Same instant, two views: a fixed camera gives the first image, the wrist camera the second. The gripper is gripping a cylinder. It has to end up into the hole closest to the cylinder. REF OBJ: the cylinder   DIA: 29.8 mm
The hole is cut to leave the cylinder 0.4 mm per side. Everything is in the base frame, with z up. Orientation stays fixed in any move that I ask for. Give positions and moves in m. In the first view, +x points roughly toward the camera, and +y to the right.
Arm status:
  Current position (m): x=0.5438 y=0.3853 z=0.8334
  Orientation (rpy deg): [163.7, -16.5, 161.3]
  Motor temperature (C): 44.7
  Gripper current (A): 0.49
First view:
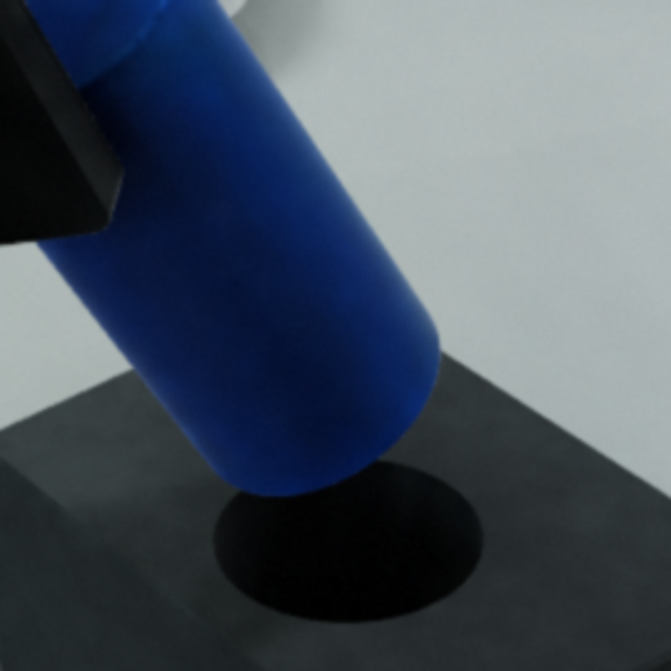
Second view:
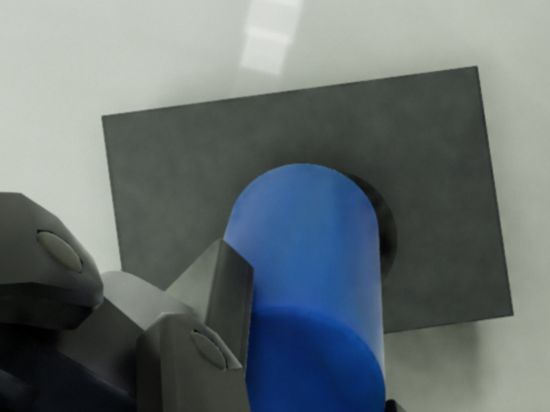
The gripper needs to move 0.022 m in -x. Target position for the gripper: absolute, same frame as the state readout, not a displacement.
x=0.5218 y=0.3853 z=0.8334

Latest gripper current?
0.49 A

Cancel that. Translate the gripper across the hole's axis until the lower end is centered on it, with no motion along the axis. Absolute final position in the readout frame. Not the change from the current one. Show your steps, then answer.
Now at x=0.5438 y=0.3853 z=0.8334
Move by x=0.0047 y=0.0020 z=0.0000
x: 0.5438 + 0.0047 = 0.5485
y: 0.3853 + 0.0020 = 0.3873
z: 0.8334 + 0.0000 = 0.8334
Answer: x=0.5485 y=0.3873 z=0.8334
